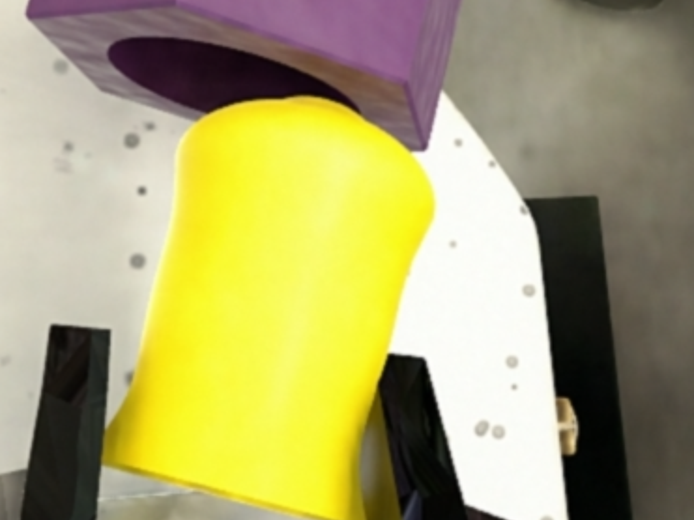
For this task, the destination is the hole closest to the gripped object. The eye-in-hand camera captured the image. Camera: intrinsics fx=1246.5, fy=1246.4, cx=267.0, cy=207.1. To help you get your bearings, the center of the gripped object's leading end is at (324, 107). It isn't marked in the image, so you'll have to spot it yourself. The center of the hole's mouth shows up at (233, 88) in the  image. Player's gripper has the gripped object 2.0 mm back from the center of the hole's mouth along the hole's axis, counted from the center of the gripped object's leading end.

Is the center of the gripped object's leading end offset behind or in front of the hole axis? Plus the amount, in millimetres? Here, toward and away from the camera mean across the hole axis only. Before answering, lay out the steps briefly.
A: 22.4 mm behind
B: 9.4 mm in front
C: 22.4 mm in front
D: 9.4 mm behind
Leading end at (324, 107), hole at (233, 88)
Gap along the axis ≈ 2.0 mm
Pushed straight in, it lands at (328, 92)
Its miss has a component of 19.9 px toward the viewer
Scale that way ≈ 2.11 px/mm
Offset = 19.9 / 2.11 = 9.4 mm
Final answer: B
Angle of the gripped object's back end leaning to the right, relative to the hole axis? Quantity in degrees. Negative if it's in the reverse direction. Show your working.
Leading end at (324, 107)
30 mm back along its center line: (265, 336)
If it were straight, that would be at (266, 338)
The difference has a component of 1.5 px to the left
At about 8.24 px/mm, that's 1.5 / 8.24 = 0.2 mm
Its back end leans asin(0.2 / 30) = 0° that way
Final answer: 0
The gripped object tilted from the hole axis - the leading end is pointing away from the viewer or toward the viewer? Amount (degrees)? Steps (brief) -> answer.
If it were straight, the gripped object would be seen about 74° from end-on
It's seen about 71° from end-on
Its back end leans 74 - 71 = 3° toward the viewer, so its leading end points away from the viewer
Final answer: Away, 3 deg
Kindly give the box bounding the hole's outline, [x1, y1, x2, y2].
[108, 36, 360, 133]
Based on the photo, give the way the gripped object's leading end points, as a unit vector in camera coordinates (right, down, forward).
[0.25, -0.94, 0.23]
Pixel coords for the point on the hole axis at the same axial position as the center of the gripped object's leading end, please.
(230, 102)
